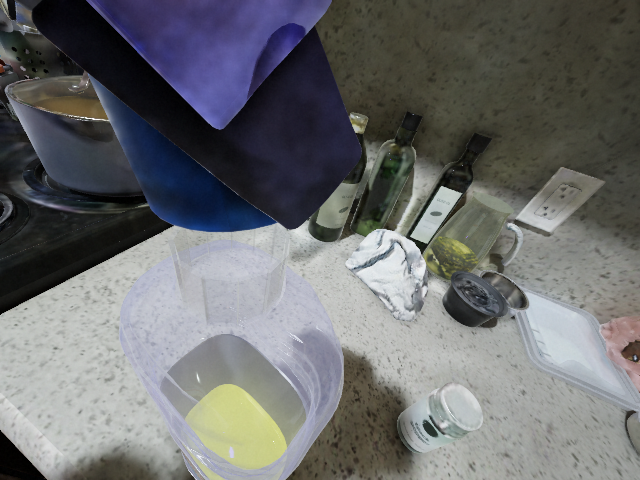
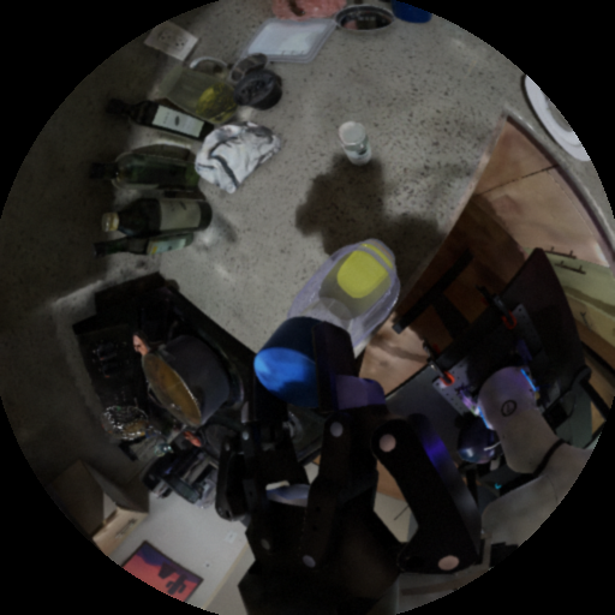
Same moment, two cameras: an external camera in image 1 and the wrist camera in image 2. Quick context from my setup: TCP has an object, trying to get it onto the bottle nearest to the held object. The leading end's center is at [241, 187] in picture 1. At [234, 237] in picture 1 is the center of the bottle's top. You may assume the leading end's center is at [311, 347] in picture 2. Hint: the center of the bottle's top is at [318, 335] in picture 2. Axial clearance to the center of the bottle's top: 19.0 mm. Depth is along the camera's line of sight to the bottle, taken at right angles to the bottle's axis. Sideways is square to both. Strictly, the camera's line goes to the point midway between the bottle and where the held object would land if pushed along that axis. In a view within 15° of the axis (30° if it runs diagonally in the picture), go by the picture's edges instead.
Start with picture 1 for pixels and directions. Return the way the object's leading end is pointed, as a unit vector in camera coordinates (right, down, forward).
[-0.04, 0.78, 0.62]

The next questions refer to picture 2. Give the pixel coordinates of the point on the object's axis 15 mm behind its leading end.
[300, 365]

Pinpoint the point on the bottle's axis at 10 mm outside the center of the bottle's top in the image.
[313, 342]

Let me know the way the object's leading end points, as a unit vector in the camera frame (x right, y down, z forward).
[0.35, -0.49, 0.80]

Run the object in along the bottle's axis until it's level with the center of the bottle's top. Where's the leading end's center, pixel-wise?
[320, 332]

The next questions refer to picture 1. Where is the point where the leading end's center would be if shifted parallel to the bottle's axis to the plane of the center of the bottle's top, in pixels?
[240, 241]

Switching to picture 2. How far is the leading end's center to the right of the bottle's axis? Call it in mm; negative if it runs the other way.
+0.3

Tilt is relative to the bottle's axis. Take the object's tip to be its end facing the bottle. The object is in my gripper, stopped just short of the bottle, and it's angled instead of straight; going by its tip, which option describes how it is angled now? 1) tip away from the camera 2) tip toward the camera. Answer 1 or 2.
2

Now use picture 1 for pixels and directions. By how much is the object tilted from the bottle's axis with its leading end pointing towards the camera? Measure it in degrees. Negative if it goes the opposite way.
+3

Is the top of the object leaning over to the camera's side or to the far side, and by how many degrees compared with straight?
To the far side, 3 degrees.

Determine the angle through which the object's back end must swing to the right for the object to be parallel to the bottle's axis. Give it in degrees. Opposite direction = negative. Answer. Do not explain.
+10
